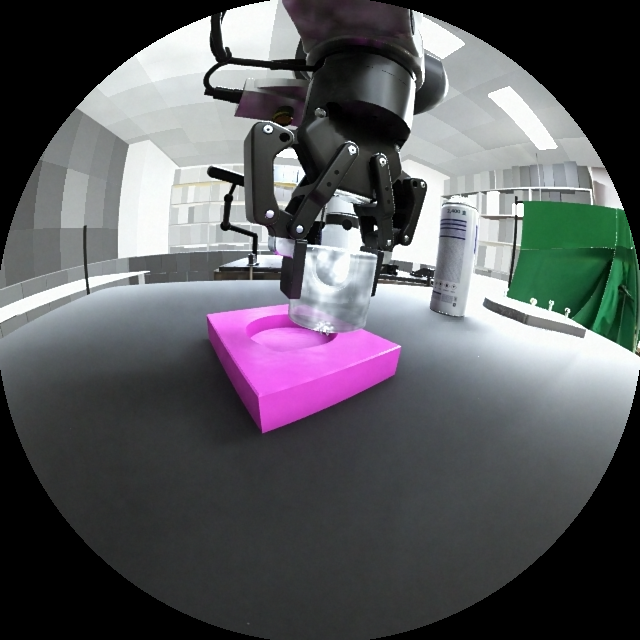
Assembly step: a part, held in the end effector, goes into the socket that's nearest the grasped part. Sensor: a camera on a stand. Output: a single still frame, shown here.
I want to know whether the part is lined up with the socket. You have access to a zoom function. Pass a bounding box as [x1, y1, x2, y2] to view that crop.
[190, 180, 450, 440]
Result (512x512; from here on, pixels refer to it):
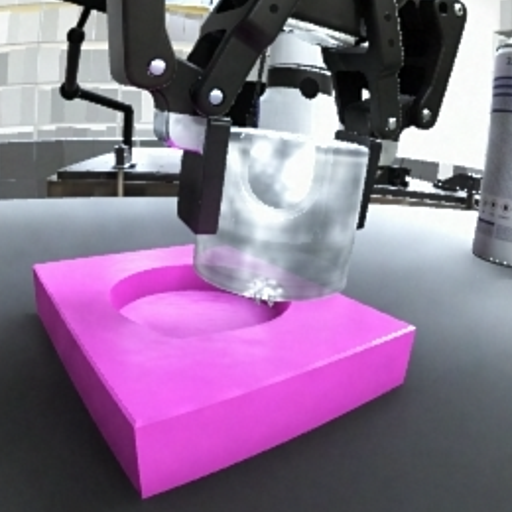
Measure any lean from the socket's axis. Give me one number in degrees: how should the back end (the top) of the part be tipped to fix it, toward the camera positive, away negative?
-3°
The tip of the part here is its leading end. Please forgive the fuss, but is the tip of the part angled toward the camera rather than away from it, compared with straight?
No
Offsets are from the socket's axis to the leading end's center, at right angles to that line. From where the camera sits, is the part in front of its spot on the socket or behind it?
behind
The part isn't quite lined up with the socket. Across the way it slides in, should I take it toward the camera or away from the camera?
toward
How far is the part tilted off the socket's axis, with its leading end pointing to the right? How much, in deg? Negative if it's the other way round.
-3
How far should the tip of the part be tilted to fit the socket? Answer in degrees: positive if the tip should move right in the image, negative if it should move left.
+3°
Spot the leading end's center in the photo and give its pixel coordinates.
(268,270)
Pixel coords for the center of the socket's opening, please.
(198,294)
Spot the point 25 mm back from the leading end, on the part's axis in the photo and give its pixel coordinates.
(277,205)
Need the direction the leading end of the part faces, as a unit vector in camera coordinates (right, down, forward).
[-0.12, 0.93, 0.35]
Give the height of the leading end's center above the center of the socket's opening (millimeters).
2.9
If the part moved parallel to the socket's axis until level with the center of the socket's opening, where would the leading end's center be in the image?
(268,277)
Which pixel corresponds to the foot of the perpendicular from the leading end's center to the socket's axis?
(198,285)
